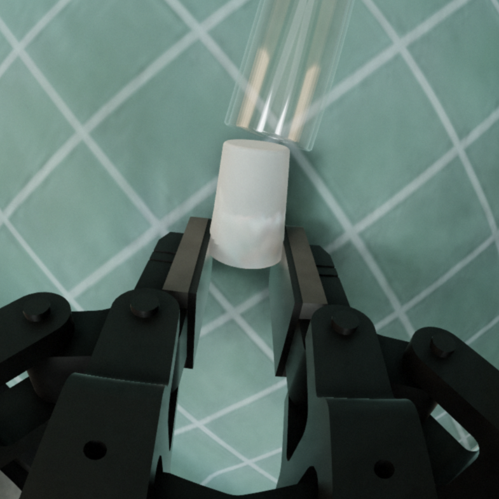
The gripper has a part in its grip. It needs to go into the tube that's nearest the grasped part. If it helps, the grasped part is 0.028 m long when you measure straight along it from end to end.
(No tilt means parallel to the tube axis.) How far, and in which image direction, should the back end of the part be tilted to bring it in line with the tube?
11° to the left
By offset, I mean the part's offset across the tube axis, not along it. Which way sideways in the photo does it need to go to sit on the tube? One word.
right
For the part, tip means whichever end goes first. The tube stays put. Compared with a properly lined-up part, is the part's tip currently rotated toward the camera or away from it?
The tip is rotated 4° toward the camera.
